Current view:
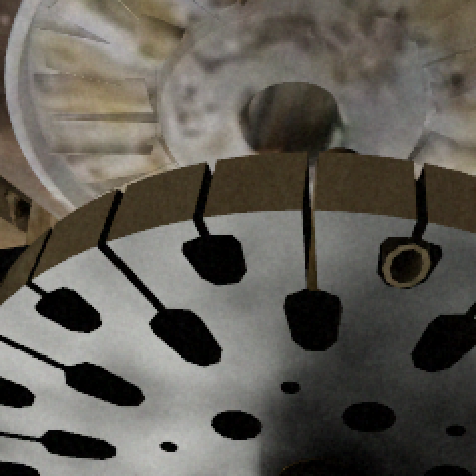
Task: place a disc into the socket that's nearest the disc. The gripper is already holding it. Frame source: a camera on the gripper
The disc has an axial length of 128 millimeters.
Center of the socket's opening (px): (293, 123)
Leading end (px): (340, 167)
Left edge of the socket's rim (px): (241, 127)
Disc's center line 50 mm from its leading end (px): (332, 313)
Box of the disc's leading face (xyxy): [314, 146, 366, 187]
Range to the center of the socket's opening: 20.1 cm
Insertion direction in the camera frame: [-0.05, -0.79, 0.61]
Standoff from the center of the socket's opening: 2.2 mm
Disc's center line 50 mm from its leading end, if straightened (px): (357, 336)
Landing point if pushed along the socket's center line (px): (340, 161)

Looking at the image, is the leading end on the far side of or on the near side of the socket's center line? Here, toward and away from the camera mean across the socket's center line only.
Far side

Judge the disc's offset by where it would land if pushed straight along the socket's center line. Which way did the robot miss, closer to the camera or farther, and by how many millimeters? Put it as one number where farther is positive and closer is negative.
+14.3 mm

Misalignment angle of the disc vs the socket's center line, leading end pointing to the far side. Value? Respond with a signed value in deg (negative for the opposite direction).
9

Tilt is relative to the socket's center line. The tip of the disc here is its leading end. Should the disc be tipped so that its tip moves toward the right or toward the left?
Its tip should move toward the left.

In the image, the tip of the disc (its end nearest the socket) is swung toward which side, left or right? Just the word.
right
